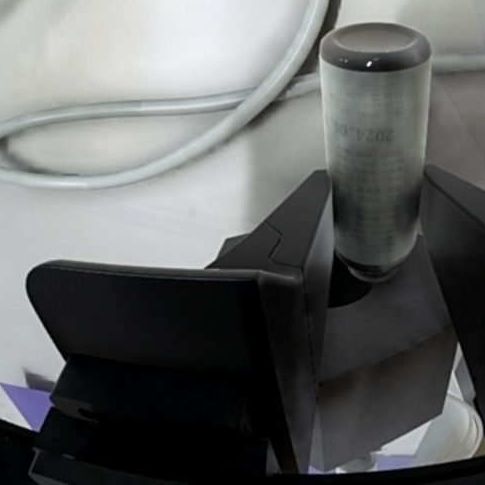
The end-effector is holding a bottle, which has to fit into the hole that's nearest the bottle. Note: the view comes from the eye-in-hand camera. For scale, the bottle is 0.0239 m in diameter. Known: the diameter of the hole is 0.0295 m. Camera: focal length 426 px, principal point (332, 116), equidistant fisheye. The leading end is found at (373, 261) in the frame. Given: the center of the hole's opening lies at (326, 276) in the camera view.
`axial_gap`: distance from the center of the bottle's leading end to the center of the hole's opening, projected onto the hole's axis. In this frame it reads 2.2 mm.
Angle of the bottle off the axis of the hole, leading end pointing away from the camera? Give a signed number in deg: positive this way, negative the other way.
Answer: 15.2
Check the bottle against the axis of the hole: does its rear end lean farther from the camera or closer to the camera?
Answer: closer
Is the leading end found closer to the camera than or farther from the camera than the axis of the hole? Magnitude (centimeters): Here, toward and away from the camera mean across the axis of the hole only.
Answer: farther, 0.45 cm
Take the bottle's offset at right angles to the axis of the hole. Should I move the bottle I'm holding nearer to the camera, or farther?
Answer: I should move it nearer.
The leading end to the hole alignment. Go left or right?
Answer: left
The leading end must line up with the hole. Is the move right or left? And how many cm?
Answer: left, 1.42 cm
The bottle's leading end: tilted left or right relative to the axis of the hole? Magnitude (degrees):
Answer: right, 0.9°
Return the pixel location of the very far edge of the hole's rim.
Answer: (328, 249)
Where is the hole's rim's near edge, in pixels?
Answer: (323, 308)
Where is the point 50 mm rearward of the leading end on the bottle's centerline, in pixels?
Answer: (375, 118)
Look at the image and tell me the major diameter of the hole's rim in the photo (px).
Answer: 100 px
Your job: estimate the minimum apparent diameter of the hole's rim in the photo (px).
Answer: 59 px
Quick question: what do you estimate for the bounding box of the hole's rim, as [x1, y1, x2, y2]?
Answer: [276, 249, 375, 308]
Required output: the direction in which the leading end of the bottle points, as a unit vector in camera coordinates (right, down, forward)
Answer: [0.05, 0.86, 0.51]
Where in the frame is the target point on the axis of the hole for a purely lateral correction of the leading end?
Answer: (325, 270)
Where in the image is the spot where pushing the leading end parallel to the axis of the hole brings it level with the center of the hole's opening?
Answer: (373, 267)
